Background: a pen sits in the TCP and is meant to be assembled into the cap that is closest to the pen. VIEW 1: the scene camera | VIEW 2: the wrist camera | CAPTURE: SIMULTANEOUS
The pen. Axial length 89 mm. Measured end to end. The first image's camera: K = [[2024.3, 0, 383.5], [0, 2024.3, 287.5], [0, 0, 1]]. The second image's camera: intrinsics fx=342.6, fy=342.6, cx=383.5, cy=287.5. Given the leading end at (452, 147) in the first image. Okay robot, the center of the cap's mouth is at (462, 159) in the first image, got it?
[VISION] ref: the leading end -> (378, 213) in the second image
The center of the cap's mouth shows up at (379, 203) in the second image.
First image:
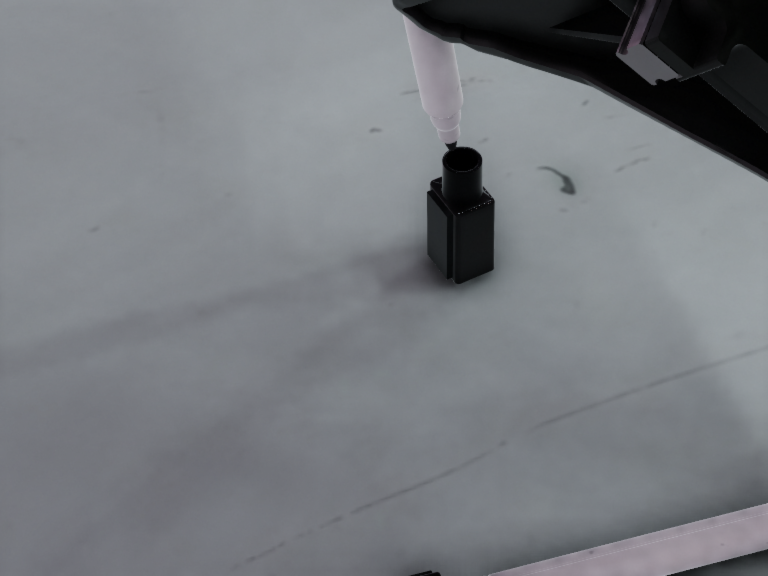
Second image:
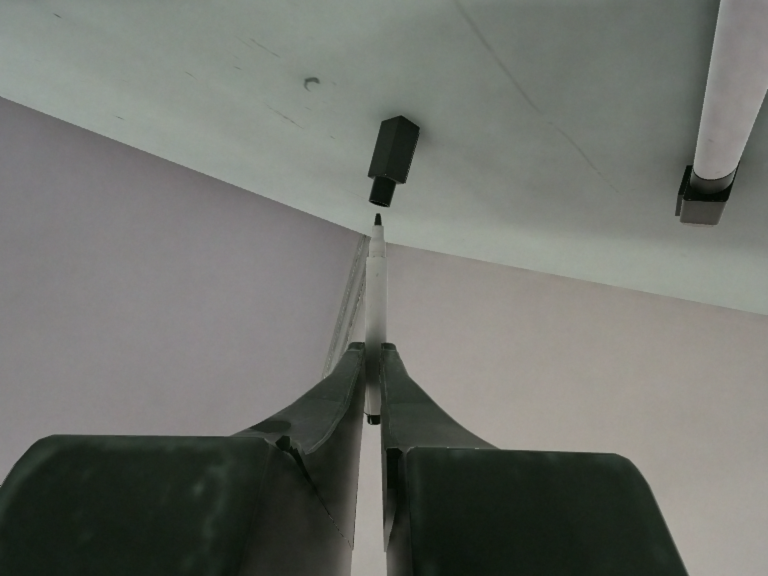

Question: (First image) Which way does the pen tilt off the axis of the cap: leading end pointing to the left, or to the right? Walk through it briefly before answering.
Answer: Leading end at (452, 147)
30 mm back along its center line: (436, 70)
If it were straight, that would be at (451, 46)
The difference has a component of 14.9 px to the left
At about 4.64 px/mm, that's 14.9 / 4.64 = 3.2 mm
Its tail end leans asin(3.2 / 30) = 6° that way, so its leading end points to the right
Answer: Right
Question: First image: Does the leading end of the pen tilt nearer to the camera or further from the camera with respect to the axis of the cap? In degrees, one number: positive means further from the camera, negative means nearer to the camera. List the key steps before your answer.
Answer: If it were straight, the pen would be seen about 47° from end-on
It's seen about 35° from end-on
Its tail end leans 47 - 35 = 12° nearer to the camera, so its leading end points further from the camera
Answer: +12
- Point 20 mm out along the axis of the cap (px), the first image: (462, 94)
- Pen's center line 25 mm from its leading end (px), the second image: (377, 273)
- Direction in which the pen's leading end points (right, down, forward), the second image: [0.02, -1.00, -0.06]
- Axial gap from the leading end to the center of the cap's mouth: 3.4 mm
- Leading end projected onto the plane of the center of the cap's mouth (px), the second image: (380, 205)
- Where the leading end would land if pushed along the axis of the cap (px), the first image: (452, 158)
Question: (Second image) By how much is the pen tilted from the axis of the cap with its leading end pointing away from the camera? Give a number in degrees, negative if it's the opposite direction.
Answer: 0
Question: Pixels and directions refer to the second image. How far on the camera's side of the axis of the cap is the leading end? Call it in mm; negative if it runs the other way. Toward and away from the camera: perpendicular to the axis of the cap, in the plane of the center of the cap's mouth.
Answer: -2.3
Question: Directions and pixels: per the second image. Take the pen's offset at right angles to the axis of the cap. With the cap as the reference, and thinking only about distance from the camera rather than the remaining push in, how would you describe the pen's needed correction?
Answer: Closer to the camera
